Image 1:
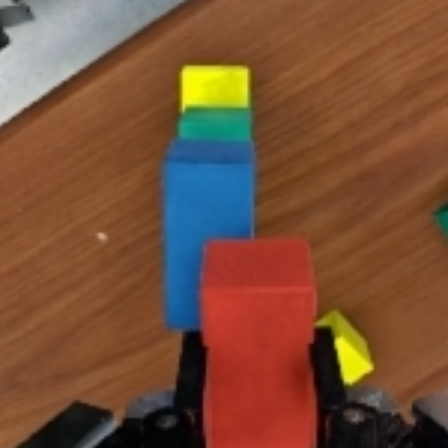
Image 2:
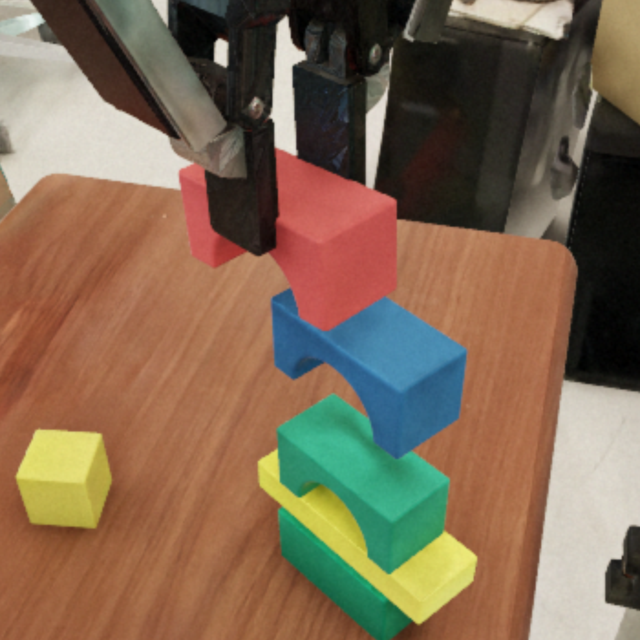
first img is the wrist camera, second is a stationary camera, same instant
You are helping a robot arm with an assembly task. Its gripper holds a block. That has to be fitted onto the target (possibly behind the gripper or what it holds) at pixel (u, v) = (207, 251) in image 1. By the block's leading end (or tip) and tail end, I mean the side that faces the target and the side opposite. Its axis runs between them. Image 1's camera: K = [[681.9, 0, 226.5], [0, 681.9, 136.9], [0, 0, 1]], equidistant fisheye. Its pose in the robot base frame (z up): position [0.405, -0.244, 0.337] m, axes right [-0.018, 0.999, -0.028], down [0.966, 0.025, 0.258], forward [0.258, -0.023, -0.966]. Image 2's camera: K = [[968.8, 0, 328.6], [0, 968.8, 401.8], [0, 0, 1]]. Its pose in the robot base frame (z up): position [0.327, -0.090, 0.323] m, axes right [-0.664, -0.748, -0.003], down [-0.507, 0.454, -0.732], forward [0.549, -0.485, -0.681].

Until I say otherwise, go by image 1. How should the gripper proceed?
Tilt the block's tail end 3 degrees nearer to the camera, pivoting on its leading end. Twist it 3 degrees clockwise, as seen from its tail end. Shift the block 16.6 mm to the left and 15.5 mm nearer to the camera. Then push it straight on.
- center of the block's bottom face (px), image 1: (257, 323)
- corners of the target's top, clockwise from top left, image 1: (161, 161), (255, 163), (249, 333), (164, 330)
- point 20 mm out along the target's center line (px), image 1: (204, 279)
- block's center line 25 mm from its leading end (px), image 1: (258, 373)
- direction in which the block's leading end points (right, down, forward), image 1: [0.03, -0.32, 0.95]
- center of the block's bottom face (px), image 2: (291, 272)
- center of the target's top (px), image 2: (366, 321)
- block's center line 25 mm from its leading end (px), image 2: (284, 197)
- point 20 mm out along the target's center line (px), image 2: (367, 268)
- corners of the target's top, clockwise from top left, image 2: (268, 296), (335, 261), (470, 348), (401, 391)
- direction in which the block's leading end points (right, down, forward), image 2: [0.04, 0.76, 0.65]
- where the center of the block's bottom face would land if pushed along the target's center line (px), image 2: (292, 319)
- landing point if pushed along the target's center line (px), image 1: (256, 296)
